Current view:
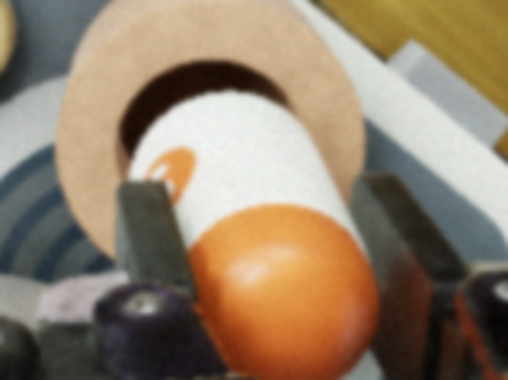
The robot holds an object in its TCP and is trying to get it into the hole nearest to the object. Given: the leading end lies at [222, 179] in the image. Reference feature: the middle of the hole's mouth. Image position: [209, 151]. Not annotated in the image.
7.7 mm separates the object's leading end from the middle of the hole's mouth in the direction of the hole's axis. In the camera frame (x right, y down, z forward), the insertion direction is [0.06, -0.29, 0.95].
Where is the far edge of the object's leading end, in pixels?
[238, 261]
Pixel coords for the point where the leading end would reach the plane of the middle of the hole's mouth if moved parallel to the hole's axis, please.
[219, 165]
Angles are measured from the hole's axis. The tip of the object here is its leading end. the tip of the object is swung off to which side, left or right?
left
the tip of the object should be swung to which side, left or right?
right
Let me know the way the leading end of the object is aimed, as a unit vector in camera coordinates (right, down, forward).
[-0.03, -0.33, 0.94]
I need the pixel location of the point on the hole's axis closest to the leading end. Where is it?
[211, 164]
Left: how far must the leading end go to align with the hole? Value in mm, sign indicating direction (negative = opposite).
1
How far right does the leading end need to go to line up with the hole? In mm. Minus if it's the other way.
-1
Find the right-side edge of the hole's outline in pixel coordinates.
[303, 132]
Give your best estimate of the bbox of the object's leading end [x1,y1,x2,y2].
[129, 89, 315, 263]
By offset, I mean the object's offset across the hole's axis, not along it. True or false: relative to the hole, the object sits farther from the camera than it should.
True
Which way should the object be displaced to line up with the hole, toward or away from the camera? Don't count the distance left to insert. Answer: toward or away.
toward
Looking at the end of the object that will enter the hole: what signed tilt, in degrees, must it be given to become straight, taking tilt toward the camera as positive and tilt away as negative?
-3°
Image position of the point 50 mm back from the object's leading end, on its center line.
[278, 309]
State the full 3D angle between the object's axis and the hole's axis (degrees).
5°
